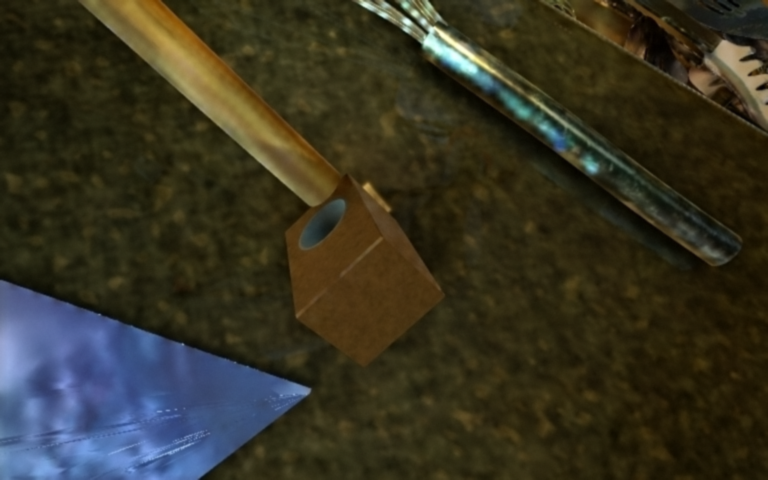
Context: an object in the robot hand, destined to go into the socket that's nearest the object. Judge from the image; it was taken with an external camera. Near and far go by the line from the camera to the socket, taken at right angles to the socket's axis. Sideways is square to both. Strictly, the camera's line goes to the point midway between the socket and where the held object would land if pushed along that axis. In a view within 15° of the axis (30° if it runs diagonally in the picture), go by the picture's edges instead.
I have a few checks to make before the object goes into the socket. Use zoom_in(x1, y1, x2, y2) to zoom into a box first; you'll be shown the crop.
zoom_in(220, 40, 500, 320)
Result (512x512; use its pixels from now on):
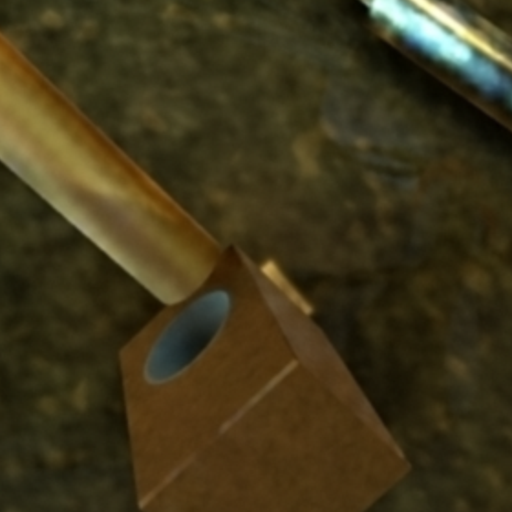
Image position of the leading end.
(196, 278)
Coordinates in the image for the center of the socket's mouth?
(187, 335)
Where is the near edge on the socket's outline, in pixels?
(202, 351)
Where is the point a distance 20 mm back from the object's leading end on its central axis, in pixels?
(103, 193)
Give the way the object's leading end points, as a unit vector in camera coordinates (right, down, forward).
[0.64, 0.59, 0.49]
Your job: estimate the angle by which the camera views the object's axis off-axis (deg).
70
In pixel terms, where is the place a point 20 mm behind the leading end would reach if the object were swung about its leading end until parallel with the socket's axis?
(103, 192)
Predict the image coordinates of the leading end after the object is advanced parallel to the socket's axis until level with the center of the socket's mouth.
(217, 297)
